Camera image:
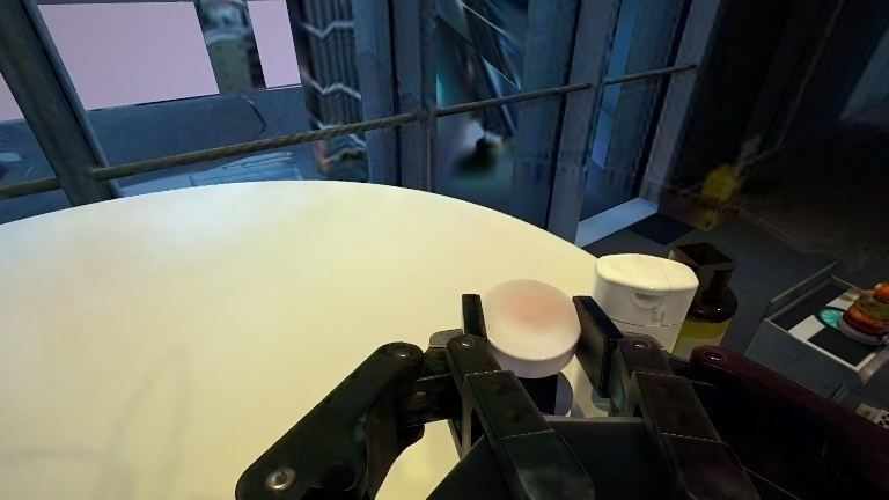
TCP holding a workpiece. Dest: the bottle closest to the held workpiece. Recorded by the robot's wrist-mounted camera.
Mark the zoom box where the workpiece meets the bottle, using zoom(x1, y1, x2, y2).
zoom(420, 270, 650, 500)
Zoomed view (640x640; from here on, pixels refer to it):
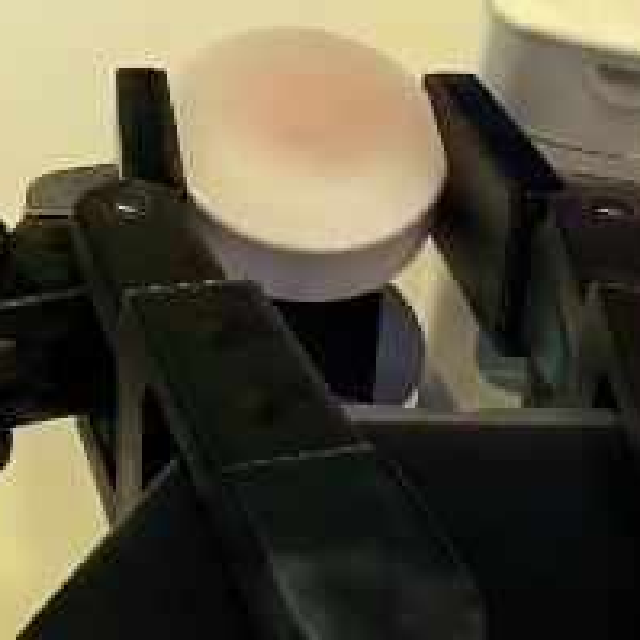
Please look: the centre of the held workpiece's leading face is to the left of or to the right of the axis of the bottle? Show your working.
Leading end at [292, 180], bottle at [307, 329]
Gap along the axis ≈ 24.4 mm
Pushed straight on, it lands at [278, 295]
Its miss has a component of 33.0 px to the left
Scale that way ≈ 6.69 px/mm
Offset = 33.0 / 6.69 = 4.9 mm
=> Left
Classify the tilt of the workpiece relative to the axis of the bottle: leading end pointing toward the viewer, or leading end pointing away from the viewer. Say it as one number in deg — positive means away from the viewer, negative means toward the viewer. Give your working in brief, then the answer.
Leading end at [292, 180]
10 mm back along its center line: [300, 136]
If it were straight, that would be at [298, 127]
The difference has a component of 8.2 px toward the viewer
At about 4.67 px/mm, that's 8.2 / 4.67 = 1.8 mm
Its top leans asin(1.8 / 10) = 10° that way, so its leading end points away from the viewer
=> 10
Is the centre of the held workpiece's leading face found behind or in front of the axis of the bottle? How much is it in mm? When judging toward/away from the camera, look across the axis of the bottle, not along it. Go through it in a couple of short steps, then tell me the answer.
Leading end at [292, 180], bottle at [307, 329]
Gap along the axis ≈ 24.4 mm
Pushed straight on, it lands at [278, 295]
Its miss has a component of 27.6 px away from the viewer
Scale that way ≈ 5.08 px/mm
Offset = 27.6 / 5.08 = 5.4 mm
=> Behind, 5.4 mm
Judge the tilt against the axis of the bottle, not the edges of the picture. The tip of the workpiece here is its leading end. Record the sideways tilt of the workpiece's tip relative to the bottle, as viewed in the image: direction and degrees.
Left, 2°
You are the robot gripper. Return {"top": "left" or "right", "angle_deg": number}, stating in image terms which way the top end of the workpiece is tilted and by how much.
{"top": "right", "angle_deg": 2}
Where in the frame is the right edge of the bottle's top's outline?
[426, 353]
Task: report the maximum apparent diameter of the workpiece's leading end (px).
284 px
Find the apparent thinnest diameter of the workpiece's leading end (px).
222 px
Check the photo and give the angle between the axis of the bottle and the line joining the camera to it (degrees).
41 degrees
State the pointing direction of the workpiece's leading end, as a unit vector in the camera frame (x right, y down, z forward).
[0.02, 0.74, 0.67]
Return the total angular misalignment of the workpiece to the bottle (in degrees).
10 degrees
